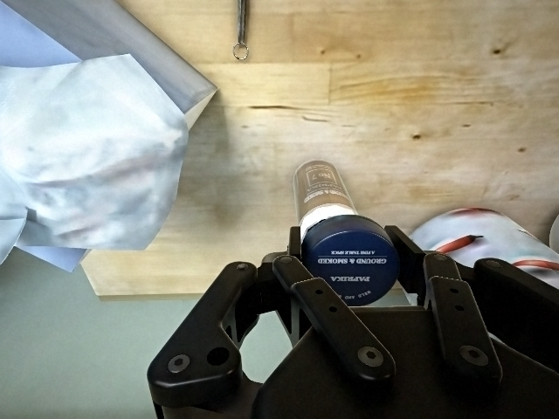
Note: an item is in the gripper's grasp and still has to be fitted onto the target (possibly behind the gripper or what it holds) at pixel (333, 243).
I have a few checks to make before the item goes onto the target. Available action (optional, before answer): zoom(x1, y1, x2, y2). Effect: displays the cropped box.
zoom(250, 160, 420, 330)
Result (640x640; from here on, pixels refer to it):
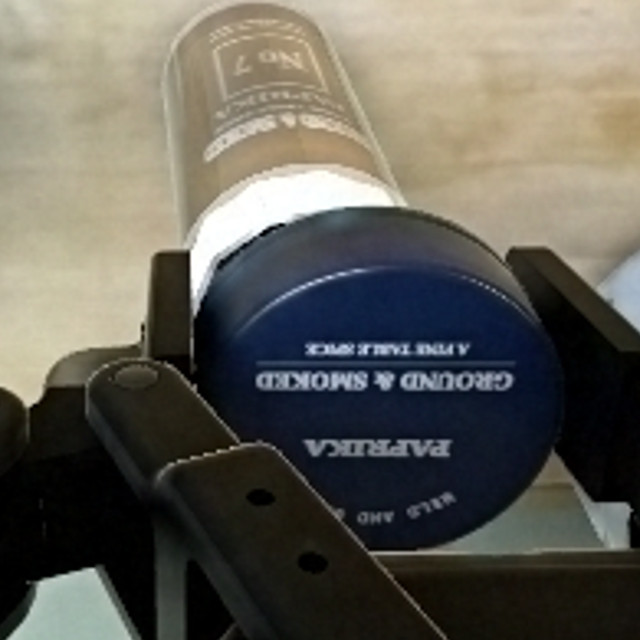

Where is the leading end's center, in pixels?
(357,358)

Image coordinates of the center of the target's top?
(314,313)

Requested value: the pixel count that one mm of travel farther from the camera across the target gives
4.3

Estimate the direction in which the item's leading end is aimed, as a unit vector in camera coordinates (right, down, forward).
[0.03, -0.42, 0.91]

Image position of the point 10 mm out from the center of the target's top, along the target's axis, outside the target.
(324,348)

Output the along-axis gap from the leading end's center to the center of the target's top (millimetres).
29

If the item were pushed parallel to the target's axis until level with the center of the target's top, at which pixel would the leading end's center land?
(321,250)

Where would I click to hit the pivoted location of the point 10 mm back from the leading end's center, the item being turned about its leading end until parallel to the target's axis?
(373,403)

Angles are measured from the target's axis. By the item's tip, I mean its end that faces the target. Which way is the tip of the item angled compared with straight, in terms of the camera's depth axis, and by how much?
Away from the camera, 7°

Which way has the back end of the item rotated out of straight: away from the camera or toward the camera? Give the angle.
Toward the camera, 7°

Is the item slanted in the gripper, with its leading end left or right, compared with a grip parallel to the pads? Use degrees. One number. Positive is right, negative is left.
1

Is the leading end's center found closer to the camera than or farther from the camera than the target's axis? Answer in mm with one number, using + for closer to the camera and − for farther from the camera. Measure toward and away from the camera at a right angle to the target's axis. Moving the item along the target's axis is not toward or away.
13

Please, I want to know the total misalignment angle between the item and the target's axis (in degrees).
7
